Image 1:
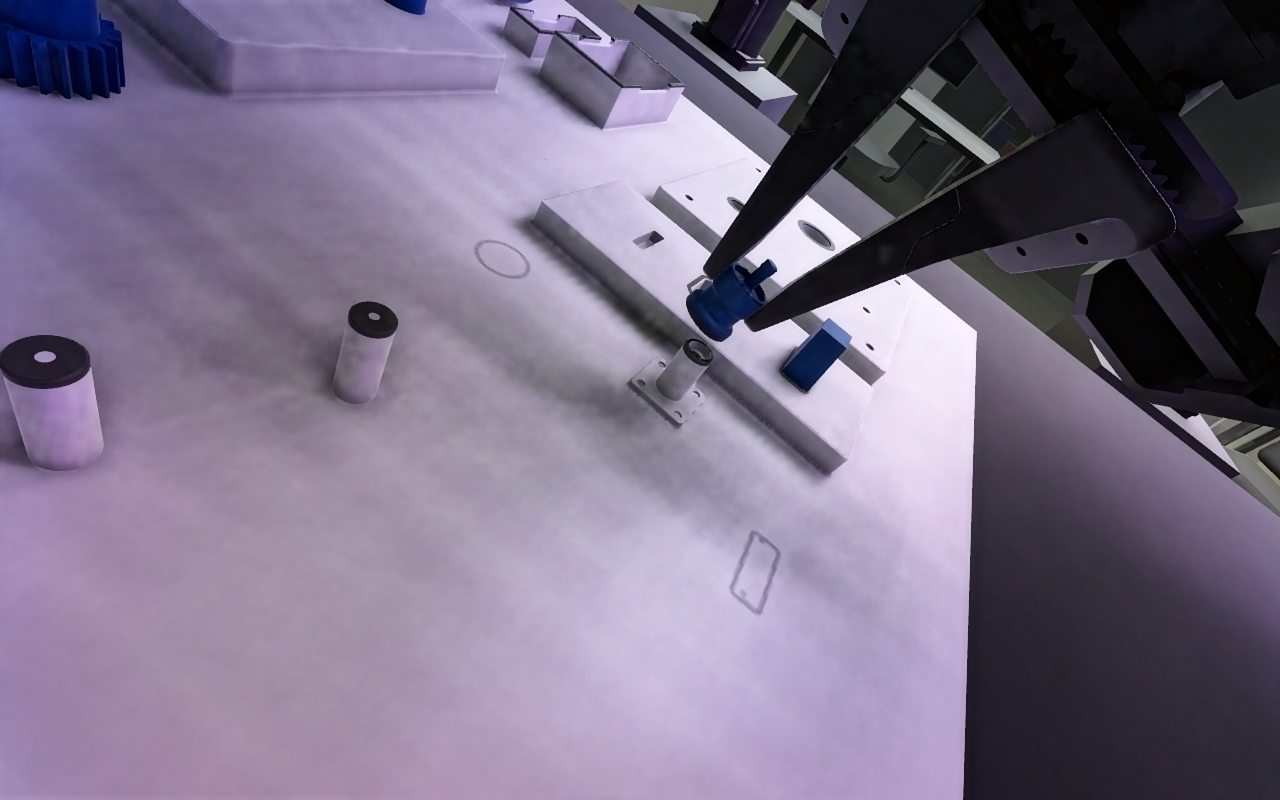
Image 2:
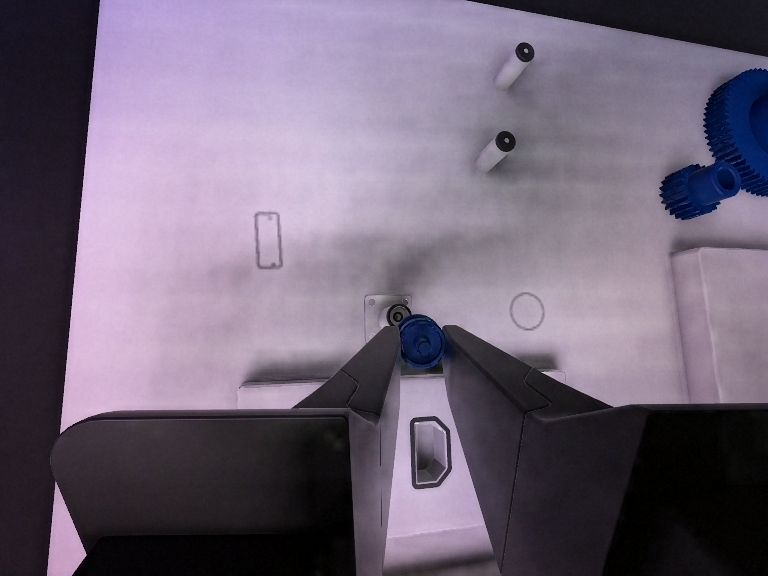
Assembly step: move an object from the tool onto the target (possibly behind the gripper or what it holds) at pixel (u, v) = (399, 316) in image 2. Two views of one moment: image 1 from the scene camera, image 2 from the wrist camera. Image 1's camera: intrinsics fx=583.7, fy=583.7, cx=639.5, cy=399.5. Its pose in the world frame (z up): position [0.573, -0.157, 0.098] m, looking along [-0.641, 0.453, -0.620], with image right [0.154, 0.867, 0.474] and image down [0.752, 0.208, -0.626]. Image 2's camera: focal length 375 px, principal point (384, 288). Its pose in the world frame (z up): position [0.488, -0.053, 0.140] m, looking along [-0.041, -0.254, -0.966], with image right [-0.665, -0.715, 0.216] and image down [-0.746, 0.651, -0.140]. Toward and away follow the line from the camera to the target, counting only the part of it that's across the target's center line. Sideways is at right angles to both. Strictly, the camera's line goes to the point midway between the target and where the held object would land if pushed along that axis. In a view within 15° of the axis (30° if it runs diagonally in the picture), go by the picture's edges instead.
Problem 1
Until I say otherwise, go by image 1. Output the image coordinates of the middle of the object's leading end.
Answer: (704, 319)

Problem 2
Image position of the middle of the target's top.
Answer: (700, 349)

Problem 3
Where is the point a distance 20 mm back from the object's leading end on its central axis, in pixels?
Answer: (767, 269)

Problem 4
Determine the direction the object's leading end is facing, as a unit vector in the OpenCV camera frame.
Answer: [-0.68, 0.52, 0.51]

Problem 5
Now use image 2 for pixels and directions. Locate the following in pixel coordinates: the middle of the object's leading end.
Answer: (417, 337)

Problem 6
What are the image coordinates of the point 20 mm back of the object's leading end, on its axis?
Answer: (424, 347)

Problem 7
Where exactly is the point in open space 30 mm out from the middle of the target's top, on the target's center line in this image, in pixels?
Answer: (431, 308)

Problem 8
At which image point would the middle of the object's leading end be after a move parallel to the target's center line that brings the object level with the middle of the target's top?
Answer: (413, 337)

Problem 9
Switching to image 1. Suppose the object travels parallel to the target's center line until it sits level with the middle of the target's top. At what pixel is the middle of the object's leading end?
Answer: (696, 329)

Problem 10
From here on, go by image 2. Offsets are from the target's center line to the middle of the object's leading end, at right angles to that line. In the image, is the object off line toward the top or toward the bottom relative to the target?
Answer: Toward the bottom

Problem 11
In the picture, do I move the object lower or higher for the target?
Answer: Move it higher in the picture.

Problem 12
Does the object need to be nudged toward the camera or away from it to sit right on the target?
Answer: Toward it

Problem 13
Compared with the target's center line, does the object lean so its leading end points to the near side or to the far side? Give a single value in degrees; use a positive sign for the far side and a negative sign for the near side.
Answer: +13.5

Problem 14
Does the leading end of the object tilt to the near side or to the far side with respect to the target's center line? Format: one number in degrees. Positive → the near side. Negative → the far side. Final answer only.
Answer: -13.5

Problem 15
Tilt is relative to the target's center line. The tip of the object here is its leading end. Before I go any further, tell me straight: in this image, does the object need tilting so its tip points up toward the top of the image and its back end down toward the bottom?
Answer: No

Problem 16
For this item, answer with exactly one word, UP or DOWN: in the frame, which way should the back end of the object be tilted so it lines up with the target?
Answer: UP
